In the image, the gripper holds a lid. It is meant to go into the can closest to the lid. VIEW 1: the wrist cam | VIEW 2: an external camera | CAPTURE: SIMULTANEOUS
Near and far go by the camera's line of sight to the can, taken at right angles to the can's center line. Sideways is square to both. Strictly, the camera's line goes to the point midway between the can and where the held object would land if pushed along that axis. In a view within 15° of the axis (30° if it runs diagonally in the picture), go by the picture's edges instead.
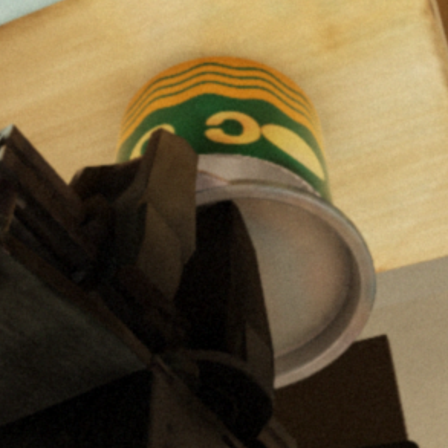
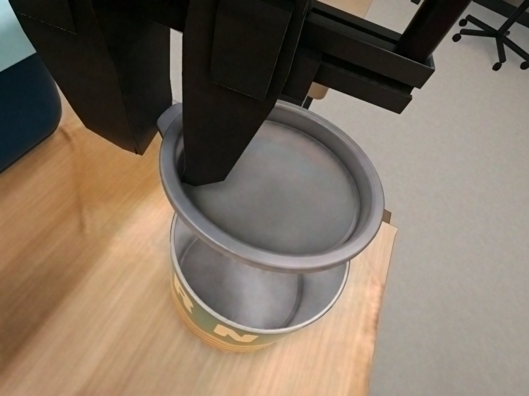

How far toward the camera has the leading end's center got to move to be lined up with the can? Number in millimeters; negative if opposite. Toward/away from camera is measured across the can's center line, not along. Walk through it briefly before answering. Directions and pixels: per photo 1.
Photo 1: leading end at [234, 276], can at [219, 248]
Photo 2: leading end at [271, 182], can at [265, 234]
Let g be the gap along the axis, d the offset away from photo 1's camera, and s the offset to the right in photo 1
s ≈ 4.1 mm
In photo 1 it looks 6.9 mm out along the axis: 0.67 g + 0.74 d - 0.01 s = 6.9
In photo 2 it looks -6.6 mm across the axis (right is positive): 0.96 d + 0.29 s = -6.6
Solving: g = 19.3 mm, d = -8.1 mm
Final answer: -8.1
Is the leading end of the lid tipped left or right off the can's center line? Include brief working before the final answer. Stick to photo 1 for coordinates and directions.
Leading end at [234, 276]
10 mm back along its center line: [238, 303]
If it were straight, that would be at [235, 305]
The difference has a component of 3.6 px right
At about 4.17 px/mm, that's 3.6 / 4.17 = 0.9 mm
Its rear end leans asin(0.9 / 10) = 5° that way, so its leading end points left
Final answer: Left
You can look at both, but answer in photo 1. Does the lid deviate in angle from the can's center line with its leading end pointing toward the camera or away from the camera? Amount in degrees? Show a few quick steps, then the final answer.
Leading end at [234, 276]
10 mm back along its center line: [238, 303]
If it were straight, that would be at [235, 305]
The difference has a component of 1.9 px toward the camera
At about 2.93 px/mm, that's 1.9 / 2.93 = 0.6 mm
Its rear end leans asin(0.6 / 10) = 3° that way, so its leading end points away from the camera
Final answer: Away, 3°
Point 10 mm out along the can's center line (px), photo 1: [218, 274]
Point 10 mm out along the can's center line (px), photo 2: [273, 221]
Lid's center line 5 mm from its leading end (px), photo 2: [276, 171]
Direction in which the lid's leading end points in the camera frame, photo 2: [-0.26, 0.61, 0.75]
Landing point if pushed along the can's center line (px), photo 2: [257, 212]
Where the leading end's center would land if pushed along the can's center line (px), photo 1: [234, 226]
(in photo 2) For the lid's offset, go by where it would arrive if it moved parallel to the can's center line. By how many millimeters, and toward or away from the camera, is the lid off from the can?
6.6 mm away from the camera.
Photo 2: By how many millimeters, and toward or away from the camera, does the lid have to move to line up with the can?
6.6 mm toward the camera.
